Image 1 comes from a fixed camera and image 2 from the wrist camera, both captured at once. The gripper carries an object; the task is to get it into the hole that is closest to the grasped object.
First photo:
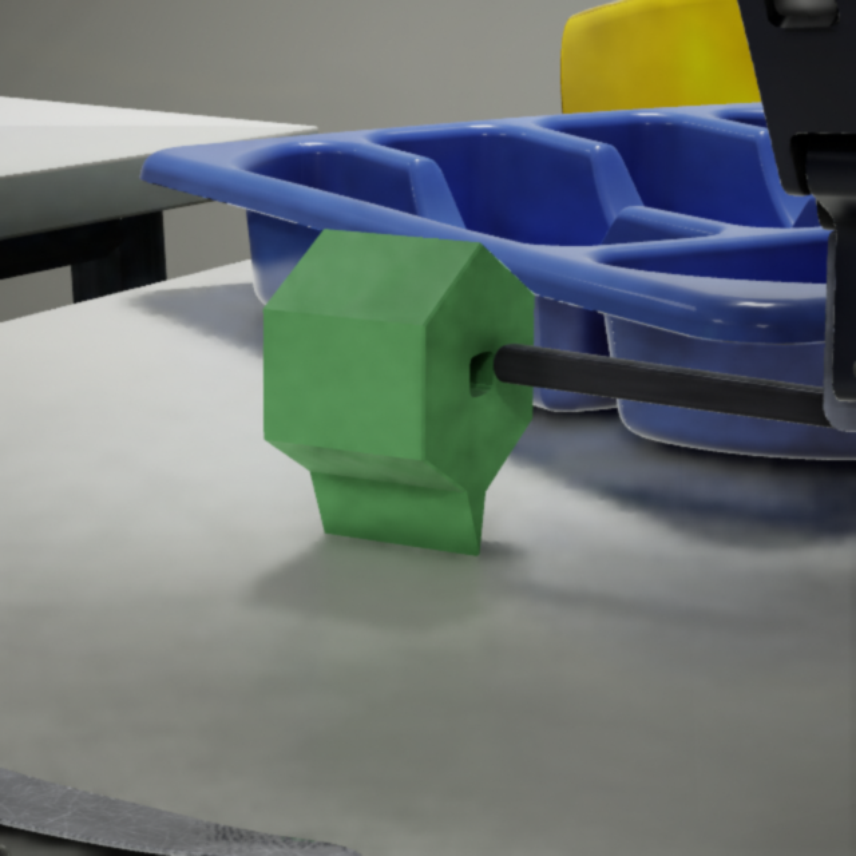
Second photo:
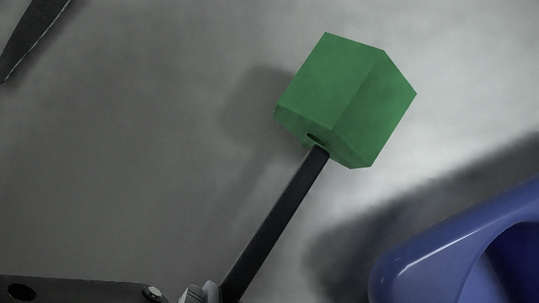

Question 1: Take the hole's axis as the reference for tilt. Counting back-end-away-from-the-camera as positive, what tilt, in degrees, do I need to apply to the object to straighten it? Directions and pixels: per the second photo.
-2 degrees

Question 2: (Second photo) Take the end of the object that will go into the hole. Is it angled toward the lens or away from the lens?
Toward the lens

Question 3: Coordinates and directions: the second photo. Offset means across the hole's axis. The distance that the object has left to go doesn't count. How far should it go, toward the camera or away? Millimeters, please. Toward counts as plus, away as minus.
-2 mm

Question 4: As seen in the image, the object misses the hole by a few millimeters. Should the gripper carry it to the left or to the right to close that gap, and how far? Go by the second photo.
To the left, 5 mm
